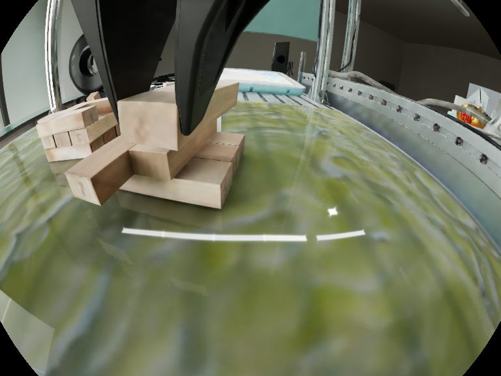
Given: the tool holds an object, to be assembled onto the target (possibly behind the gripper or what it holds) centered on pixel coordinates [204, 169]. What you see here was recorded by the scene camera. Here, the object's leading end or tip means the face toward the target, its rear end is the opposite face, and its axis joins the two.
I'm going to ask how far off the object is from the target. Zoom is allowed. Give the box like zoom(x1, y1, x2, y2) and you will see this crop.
zoom(80, 40, 240, 200)
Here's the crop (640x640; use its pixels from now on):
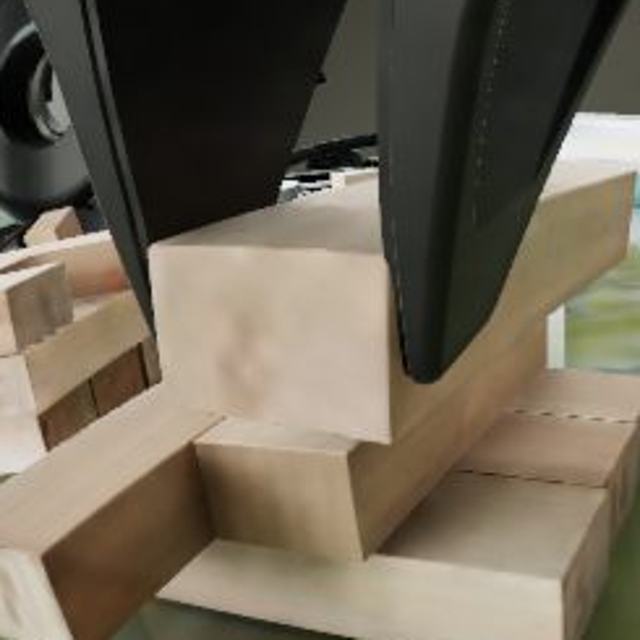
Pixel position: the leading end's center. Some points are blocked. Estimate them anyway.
[455, 304]
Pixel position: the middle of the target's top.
[499, 518]
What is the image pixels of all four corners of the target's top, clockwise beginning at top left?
[450, 468], [613, 488], [563, 584], [371, 554]
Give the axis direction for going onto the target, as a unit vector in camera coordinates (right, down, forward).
[-0.07, 0.82, 0.57]
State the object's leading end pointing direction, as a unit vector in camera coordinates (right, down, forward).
[-0.14, 0.80, 0.58]
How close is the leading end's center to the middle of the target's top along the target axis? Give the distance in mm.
28.1 mm
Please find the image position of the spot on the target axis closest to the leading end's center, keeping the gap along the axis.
[490, 309]
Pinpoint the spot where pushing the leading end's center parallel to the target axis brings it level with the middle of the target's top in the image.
[467, 508]
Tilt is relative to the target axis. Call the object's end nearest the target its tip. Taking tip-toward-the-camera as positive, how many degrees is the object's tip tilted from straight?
-2 degrees
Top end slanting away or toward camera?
toward
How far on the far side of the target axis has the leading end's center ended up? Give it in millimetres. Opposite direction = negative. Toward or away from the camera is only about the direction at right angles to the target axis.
+3.6
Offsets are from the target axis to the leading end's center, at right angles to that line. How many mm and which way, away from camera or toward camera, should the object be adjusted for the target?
3.6 mm toward the camera.
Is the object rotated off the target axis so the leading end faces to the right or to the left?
Left
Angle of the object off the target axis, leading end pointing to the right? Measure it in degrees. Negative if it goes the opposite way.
-4
